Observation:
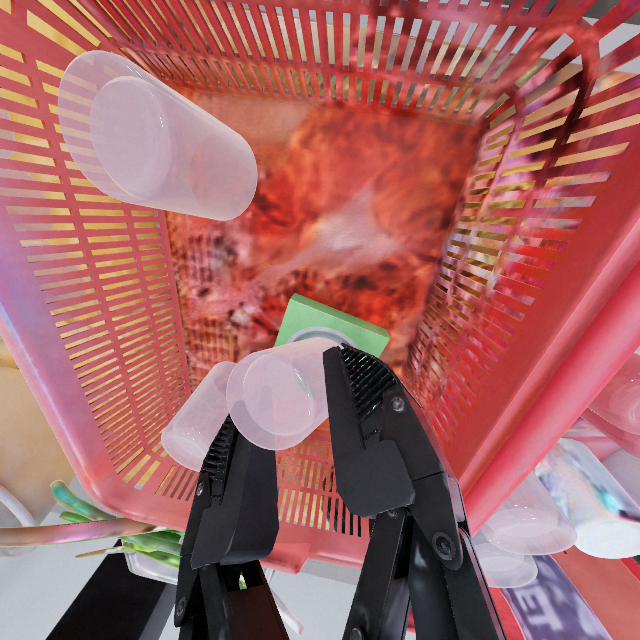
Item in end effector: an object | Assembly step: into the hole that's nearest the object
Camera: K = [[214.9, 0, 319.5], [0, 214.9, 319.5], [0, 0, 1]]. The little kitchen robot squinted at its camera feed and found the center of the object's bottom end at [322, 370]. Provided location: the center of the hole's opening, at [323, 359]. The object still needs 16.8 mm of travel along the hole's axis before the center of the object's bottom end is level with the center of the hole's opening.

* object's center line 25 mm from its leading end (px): [312, 375]
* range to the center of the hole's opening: 21.4 cm
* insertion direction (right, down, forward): [0.11, -0.39, 0.91]
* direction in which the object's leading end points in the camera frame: [0.34, 0.06, 0.94]
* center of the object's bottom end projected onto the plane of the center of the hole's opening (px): [323, 359]
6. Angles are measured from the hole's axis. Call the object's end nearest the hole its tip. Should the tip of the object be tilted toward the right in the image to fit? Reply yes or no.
no
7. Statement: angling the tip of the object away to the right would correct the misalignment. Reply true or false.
false
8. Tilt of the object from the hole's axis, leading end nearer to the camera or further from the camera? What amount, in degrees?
24° further
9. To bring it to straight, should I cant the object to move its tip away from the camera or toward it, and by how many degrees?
Tip toward the camera, 24°
